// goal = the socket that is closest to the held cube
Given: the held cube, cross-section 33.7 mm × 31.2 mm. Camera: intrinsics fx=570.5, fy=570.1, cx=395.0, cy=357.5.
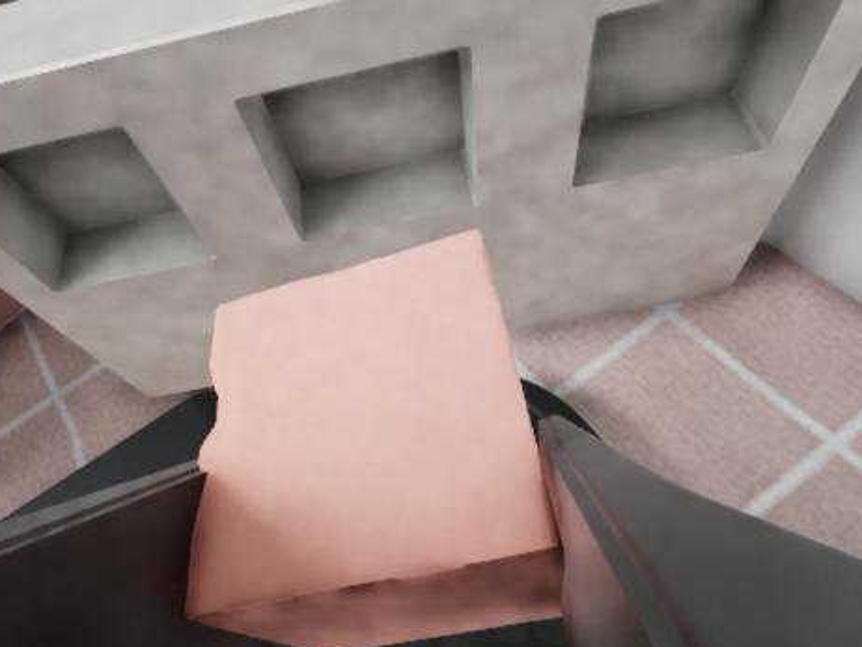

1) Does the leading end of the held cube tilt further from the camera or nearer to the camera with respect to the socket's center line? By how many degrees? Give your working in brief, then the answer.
Leading end at [380, 337]
30 mm back along its center line: [404, 553]
If it were straight, that would be at [405, 559]
The difference has a component of 4.9 px nearer to the camera
At about 1.62 px/mm, that's 4.9 / 1.62 = 3.0 mm
Its tail end leans asin(3.0 / 30) = 6° that way, so its leading end points further from the camera
=> further, 6°

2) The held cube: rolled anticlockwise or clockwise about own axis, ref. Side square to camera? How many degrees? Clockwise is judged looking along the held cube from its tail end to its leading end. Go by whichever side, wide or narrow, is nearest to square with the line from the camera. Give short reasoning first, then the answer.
Across its leading end, its midline runs from [271, 366] to [498, 305]
Square to the camera, that would run from [261, 350] to [499, 324]
So it's rolled about 14° anticlockwise
=> anticlockwise, 14°

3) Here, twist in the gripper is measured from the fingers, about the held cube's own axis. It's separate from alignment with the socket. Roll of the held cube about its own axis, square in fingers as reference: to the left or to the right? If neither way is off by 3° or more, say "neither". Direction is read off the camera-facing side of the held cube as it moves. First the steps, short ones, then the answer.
Across its leading end, its midline runs from [271, 366] to [498, 305]
Square in the fingers, that would run from [268, 362] to [499, 311]
So it's rolled about 4° to the left
=> left

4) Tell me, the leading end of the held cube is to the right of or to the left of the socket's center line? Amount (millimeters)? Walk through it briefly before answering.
Leading end at [380, 337], socket at [372, 160]
Gap along the axis ≈ 35.6 mm
Pushed straight in, it lands at [361, 160]
Its miss has a component of 11.2 px to the left
Scale that way ≈ 5.85 px/mm
Offset = 11.2 / 5.85 = 1.9 mm
=> left, 1.9 mm

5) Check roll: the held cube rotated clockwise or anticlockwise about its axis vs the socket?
anticlockwise

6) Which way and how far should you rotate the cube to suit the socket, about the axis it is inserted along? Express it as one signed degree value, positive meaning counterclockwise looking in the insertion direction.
-7°

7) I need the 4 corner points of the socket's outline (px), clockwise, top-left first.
[232, 99], [470, 44], [480, 206], [301, 242]

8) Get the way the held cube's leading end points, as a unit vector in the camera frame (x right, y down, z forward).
[-0.10, -0.81, 0.57]

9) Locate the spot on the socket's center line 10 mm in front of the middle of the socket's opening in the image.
[377, 203]
